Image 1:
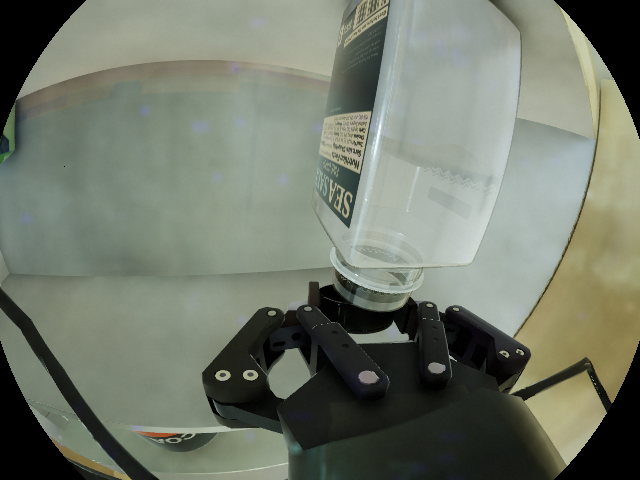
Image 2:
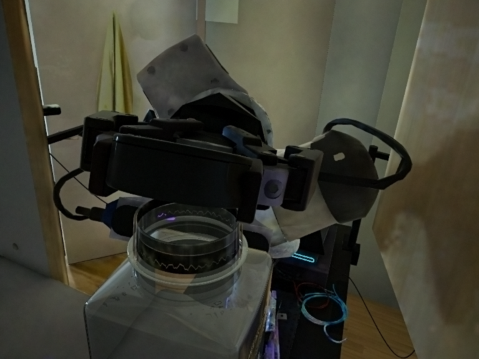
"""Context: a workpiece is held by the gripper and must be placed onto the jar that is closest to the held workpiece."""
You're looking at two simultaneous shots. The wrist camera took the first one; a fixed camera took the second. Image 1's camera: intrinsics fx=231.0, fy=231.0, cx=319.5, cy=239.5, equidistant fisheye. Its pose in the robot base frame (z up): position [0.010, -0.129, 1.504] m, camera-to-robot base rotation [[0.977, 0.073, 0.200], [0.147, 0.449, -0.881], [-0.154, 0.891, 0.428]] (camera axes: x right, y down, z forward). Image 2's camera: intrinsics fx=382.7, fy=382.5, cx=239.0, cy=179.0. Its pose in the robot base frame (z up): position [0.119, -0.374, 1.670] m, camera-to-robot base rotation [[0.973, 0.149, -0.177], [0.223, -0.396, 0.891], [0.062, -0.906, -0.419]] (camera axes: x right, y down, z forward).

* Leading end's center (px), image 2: (176, 193)
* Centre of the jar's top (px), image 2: (189, 215)
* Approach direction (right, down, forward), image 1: [0.15, -0.89, -0.43]
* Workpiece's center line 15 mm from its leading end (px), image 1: (355, 312)
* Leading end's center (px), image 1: (357, 292)
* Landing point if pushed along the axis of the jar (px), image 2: (177, 231)
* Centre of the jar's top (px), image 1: (370, 284)
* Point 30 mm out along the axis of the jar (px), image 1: (358, 319)
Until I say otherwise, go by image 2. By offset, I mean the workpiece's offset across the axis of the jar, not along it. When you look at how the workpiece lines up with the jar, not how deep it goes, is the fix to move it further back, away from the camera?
Yes
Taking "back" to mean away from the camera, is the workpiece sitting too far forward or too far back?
too far forward
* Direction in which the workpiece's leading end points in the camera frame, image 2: [-0.18, 0.98, 0.05]
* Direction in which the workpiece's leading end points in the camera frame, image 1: [0.05, -1.00, -0.06]
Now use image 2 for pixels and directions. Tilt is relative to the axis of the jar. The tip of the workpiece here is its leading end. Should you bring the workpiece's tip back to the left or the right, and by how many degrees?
The right, 10°
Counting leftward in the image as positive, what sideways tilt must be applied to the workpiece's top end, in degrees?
10°
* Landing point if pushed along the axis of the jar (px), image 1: (363, 271)
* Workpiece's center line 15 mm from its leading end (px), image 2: (183, 156)
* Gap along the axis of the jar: 17.8 mm
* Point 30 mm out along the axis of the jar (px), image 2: (189, 153)
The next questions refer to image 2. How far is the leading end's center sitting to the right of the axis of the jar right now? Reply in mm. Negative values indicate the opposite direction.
-5.1
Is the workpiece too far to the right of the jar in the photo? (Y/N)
N
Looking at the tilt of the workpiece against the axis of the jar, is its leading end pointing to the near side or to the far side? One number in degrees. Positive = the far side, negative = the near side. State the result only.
-21
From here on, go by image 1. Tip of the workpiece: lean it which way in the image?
Right
